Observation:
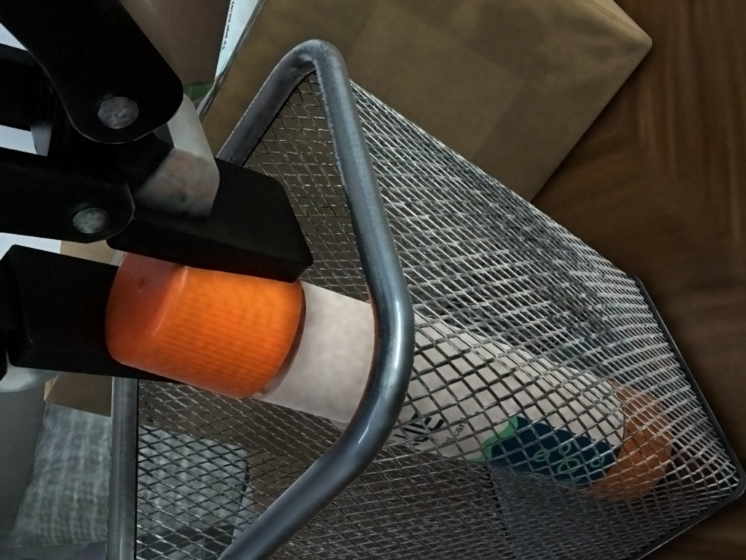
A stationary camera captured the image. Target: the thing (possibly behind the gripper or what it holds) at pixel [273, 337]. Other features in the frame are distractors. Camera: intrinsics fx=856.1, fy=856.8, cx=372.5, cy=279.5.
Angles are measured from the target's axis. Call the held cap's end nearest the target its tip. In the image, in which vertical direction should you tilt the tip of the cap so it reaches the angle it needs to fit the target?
Up

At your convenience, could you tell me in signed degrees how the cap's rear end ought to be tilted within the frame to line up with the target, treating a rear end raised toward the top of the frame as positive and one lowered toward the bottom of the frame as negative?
-2.7°

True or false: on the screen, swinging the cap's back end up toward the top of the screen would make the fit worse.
True

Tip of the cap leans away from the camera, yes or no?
Yes

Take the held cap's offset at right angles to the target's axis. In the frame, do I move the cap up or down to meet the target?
down

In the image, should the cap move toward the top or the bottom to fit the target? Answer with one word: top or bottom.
bottom

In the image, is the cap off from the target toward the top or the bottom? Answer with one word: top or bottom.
top
